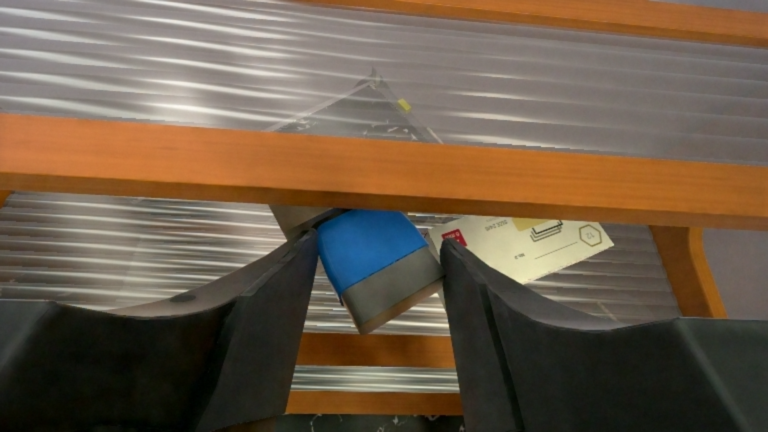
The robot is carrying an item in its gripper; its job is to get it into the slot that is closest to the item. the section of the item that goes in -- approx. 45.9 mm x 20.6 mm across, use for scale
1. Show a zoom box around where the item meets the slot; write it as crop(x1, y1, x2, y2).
crop(240, 150, 420, 330)
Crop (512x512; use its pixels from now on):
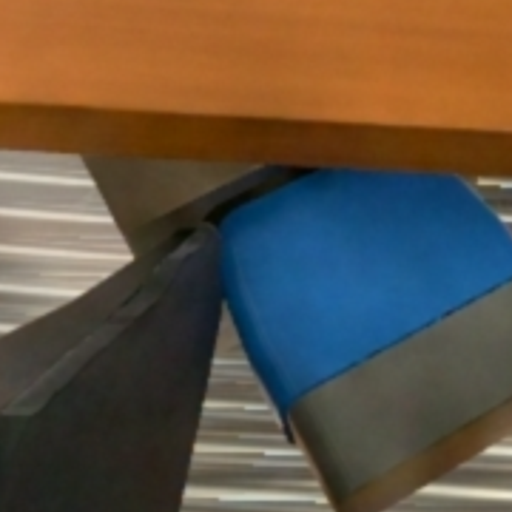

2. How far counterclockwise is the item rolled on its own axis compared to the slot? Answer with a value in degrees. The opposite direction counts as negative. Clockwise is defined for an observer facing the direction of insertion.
0

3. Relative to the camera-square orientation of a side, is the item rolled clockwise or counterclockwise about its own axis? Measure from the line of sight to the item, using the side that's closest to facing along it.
Clockwise

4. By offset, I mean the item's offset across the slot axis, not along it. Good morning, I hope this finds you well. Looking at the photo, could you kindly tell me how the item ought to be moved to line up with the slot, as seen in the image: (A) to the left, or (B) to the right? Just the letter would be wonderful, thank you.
B

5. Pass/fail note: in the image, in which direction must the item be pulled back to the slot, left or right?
Right

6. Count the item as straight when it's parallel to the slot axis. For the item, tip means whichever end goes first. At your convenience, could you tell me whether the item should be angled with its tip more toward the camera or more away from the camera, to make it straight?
Toward

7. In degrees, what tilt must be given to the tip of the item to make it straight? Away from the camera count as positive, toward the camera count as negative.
-10°

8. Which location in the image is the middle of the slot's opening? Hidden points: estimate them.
(327, 178)

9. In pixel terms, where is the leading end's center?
(313, 197)

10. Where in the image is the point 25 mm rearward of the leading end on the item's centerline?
(382, 307)

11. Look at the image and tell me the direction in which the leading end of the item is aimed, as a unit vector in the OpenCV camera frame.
[-0.51, -0.72, 0.48]

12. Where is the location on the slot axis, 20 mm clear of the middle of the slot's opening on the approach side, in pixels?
(385, 269)

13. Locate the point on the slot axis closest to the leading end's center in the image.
(332, 186)

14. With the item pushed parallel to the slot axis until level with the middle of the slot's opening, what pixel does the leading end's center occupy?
(308, 189)
